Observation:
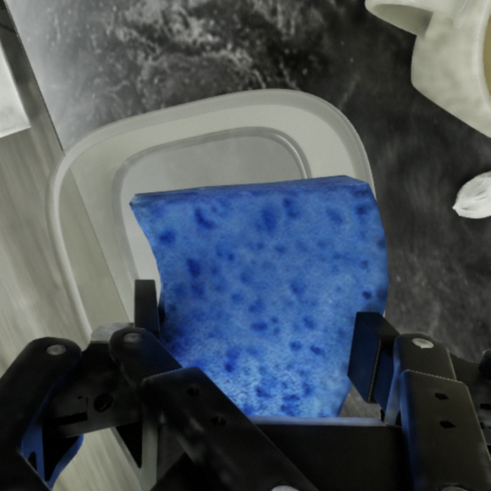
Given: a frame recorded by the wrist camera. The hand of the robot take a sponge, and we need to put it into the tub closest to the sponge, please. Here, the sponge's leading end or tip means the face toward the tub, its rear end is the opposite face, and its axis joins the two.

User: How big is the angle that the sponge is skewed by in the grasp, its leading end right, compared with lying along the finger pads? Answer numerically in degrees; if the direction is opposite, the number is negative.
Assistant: 2
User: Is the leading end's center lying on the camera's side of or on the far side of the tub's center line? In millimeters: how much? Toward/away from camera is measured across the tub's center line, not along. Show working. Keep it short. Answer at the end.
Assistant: Leading end at (241, 342), tub at (209, 264)
Gap along the axis ≈ 97.4 mm
Pushed straight in, it lands at (243, 247)
Its miss has a component of 21.1 px towards the camera
Scale that way ≈ 1.68 px/mm
Offset = 21.1 / 1.68 = 12.6 mm
=> camera's side, 12.6 mm
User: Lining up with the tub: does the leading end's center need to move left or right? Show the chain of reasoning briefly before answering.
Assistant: Leading end at (241, 342), tub at (209, 264)
Gap along the axis ≈ 97.4 mm
Pushed straight in, it lands at (243, 247)
Its miss has a component of 32.3 px right
Scale that way ≈ 1.83 px/mm
Offset = 32.3 / 1.83 = 17.7 mm
=> left
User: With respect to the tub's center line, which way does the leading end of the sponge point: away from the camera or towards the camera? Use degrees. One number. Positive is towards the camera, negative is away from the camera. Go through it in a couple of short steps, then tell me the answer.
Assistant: Leading end at (241, 342)
20 mm back along its center line: (251, 372)
If it were straight, that would be at (240, 375)
The difference has a component of 4.2 px towards the camera
At about 2.65 px/mm, that's 4.2 / 2.65 = 1.6 mm
Its rear end leans asin(1.6 / 20) = 5° that way, so its leading end points away from the camera
=> -5
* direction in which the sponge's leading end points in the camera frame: [0.02, -0.27, 0.96]
